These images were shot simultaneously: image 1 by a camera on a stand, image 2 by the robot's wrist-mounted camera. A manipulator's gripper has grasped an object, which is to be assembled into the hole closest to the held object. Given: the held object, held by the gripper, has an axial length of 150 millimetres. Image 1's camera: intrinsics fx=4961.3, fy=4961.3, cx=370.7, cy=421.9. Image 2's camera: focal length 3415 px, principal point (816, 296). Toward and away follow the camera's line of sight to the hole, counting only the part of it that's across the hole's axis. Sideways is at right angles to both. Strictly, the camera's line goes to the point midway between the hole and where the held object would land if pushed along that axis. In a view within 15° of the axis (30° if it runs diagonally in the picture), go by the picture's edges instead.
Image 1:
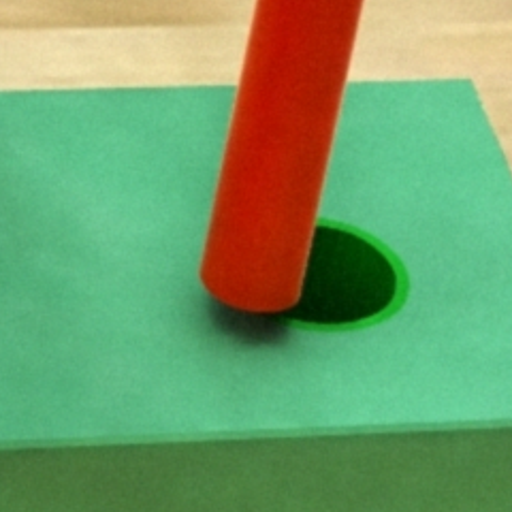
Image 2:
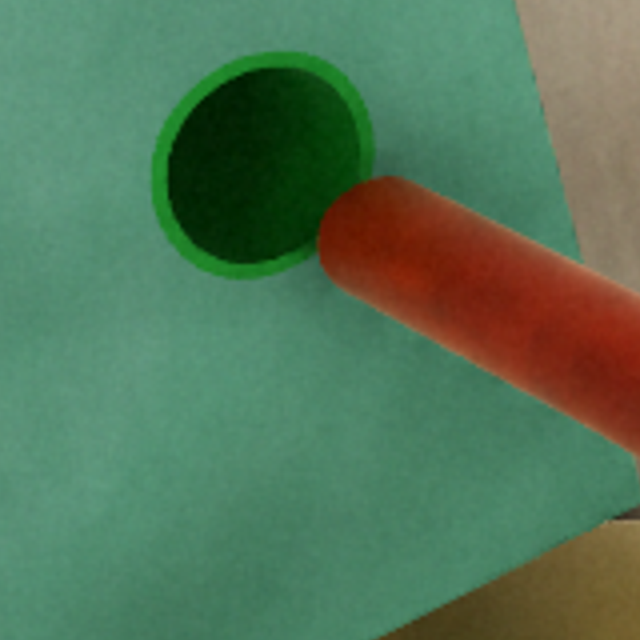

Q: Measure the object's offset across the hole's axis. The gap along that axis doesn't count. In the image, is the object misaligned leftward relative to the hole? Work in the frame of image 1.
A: Yes

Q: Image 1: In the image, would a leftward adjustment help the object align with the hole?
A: No

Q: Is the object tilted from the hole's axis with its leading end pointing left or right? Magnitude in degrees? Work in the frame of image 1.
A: 4° left

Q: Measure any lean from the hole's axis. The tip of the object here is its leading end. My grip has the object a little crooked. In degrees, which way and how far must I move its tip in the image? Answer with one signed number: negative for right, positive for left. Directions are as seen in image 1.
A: -4°

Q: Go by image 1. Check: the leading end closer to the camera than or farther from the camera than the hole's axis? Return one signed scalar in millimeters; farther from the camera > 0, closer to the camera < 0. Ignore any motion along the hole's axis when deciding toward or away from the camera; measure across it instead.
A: -8

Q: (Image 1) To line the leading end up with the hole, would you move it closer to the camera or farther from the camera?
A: farther

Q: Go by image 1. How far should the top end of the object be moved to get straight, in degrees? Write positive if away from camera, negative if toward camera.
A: -4°

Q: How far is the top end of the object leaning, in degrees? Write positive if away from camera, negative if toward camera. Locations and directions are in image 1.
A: +4°
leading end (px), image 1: (249, 282)
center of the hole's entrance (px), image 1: (314, 273)
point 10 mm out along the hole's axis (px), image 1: (326, 181)
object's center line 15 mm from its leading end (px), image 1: (280, 137)
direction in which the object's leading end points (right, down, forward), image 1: [-0.19, 0.83, 0.52]
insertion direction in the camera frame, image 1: [-0.11, 0.80, 0.59]
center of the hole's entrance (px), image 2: (264, 165)
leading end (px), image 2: (379, 236)
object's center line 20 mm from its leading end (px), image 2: (485, 292)
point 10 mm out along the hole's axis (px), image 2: (322, 199)
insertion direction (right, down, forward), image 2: [-0.55, -0.28, 0.79]
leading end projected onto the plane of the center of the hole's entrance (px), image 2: (359, 224)
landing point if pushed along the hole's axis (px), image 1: (245, 313)
